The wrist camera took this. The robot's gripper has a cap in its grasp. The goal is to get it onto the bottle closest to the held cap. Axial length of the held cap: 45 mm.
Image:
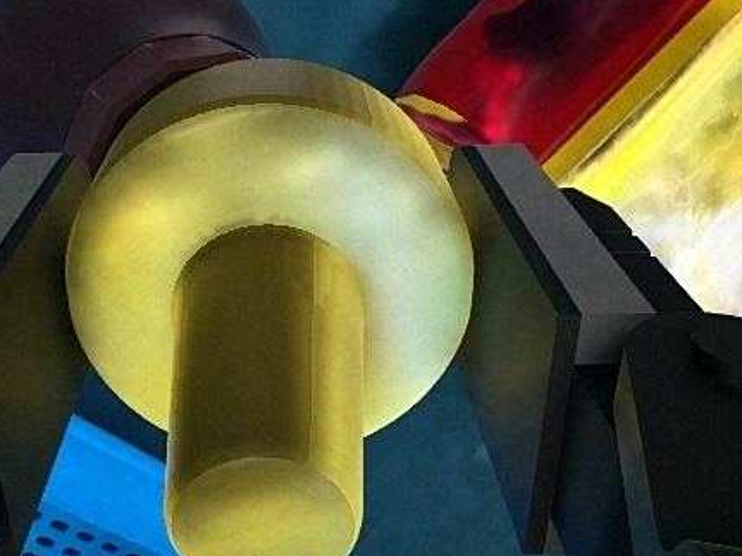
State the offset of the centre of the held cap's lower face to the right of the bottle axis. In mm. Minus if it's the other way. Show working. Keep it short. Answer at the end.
Leading end at (271, 233), bottle at (212, 183)
Gap along the axis ≈ 17.6 mm
Pushed straight on, it lands at (214, 182)
Its miss has a component of 2.3 px to the right
Scale that way ≈ 7.3 px/mm
Offset = 2.3 / 7.3 = 0.3 mm
So: 0.3
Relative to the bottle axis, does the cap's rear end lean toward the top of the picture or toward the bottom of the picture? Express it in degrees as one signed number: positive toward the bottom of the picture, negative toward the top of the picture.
1
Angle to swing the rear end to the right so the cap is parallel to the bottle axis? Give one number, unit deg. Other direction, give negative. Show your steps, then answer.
Leading end at (271, 233)
30 mm back along its center line: (266, 395)
If it were straight, that would be at (422, 369)
The difference has a component of 143.0 px to the left
At about 11.06 px/mm, that's 143.0 / 11.06 = 12.9 mm
Its rear end leans asin(12.9 / 30) = 25° that way, so its leading end points to the right
So: 25
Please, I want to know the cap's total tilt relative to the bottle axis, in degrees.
26
